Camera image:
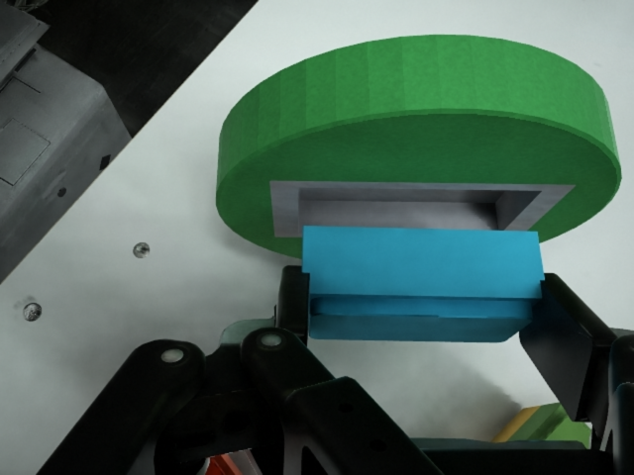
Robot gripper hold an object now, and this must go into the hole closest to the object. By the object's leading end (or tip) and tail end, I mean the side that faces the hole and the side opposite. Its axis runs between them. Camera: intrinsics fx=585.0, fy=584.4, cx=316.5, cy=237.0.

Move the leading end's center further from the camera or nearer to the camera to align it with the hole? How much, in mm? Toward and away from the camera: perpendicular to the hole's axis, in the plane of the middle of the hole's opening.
7 mm further
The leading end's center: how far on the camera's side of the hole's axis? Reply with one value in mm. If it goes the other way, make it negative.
7
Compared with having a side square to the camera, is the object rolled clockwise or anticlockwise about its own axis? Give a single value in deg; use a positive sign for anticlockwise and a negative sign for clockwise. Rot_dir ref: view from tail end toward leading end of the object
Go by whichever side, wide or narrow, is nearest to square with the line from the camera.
-11
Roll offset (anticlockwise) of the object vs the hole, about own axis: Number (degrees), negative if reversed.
0
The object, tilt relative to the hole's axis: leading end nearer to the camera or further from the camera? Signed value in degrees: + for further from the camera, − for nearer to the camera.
4
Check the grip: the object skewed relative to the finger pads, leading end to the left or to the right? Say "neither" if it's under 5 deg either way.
neither
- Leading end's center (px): (410, 250)
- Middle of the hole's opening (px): (409, 213)
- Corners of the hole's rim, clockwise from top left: (298, 187), (542, 190), (499, 235), (297, 233)
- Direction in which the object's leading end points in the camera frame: [0.01, -0.91, 0.41]
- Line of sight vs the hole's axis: 68 deg
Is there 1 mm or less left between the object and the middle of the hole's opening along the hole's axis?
No
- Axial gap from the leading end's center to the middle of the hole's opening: 14 mm
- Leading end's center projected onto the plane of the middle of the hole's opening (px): (407, 205)
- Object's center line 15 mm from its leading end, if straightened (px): (413, 300)
